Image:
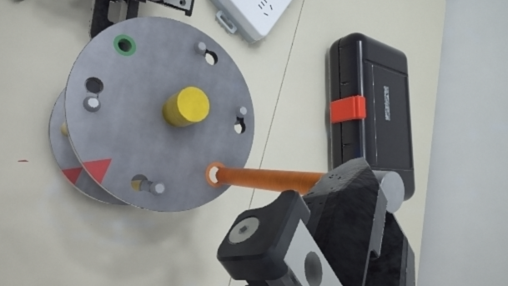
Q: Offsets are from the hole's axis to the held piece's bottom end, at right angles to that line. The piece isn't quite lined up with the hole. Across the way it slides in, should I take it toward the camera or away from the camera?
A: toward
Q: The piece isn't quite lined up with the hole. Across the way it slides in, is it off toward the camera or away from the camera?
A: away
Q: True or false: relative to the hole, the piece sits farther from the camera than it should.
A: True
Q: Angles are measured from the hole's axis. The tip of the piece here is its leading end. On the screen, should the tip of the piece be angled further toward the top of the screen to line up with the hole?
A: No
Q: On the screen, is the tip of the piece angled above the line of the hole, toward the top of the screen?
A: Yes
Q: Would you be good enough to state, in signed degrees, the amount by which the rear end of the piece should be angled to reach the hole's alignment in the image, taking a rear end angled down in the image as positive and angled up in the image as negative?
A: -5°
